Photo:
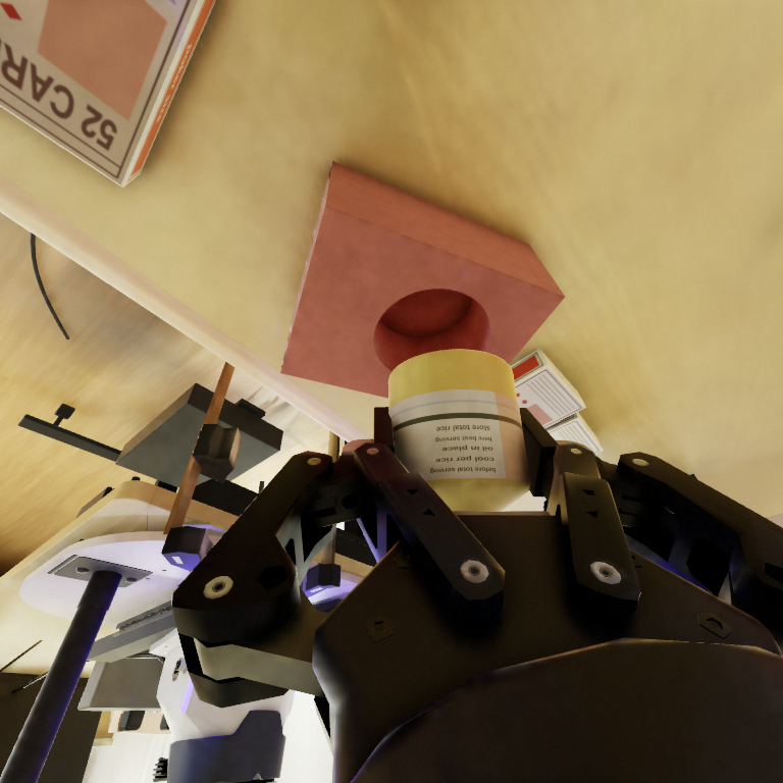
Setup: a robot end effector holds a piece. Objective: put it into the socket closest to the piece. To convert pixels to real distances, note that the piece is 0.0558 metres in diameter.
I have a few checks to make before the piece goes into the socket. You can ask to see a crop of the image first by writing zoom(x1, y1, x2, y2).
zoom(330, 250, 640, 560)
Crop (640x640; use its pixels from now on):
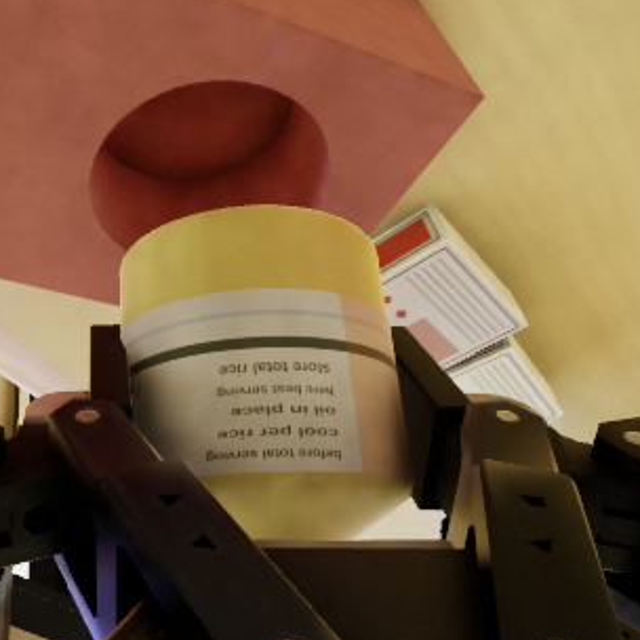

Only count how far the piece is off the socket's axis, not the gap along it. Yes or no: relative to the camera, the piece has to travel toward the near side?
Yes

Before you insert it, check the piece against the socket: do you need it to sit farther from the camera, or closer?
Closer

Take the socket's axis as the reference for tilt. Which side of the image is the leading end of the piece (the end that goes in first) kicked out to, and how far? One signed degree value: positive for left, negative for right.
-8°

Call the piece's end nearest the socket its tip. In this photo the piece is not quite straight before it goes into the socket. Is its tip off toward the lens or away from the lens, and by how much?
Toward the lens, 19°

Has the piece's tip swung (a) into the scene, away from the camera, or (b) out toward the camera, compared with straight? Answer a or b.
b

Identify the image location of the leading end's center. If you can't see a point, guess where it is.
(244, 258)

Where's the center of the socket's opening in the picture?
(210, 186)

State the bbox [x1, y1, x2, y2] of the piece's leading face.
[124, 198, 368, 303]

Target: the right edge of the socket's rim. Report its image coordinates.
(331, 156)

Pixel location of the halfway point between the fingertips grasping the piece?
(243, 361)

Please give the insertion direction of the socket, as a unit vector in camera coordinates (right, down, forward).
[-0.06, -0.72, 0.69]

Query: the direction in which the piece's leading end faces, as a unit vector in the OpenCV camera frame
[-0.01, -0.92, 0.39]

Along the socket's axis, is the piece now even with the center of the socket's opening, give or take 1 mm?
No

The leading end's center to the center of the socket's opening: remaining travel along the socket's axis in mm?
25.2 mm

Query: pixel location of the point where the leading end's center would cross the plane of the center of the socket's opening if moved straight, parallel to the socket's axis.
(227, 185)

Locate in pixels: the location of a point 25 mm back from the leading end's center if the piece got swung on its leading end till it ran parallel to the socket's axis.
(265, 346)
